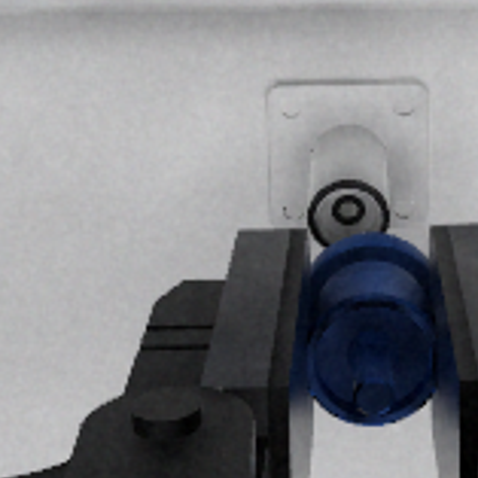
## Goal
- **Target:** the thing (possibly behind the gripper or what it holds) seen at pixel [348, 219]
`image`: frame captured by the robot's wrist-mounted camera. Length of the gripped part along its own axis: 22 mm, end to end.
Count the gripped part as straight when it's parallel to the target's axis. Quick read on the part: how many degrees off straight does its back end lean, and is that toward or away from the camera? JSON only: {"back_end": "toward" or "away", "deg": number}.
{"back_end": "toward", "deg": 5}
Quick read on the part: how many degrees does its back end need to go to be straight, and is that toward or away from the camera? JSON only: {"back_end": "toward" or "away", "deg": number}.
{"back_end": "away", "deg": 5}
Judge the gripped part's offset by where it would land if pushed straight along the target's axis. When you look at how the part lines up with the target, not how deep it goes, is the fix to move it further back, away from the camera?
No
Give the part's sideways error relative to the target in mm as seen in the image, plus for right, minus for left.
+2.2 mm
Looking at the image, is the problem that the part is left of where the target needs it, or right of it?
It's right of it.
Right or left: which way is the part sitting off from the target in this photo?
right
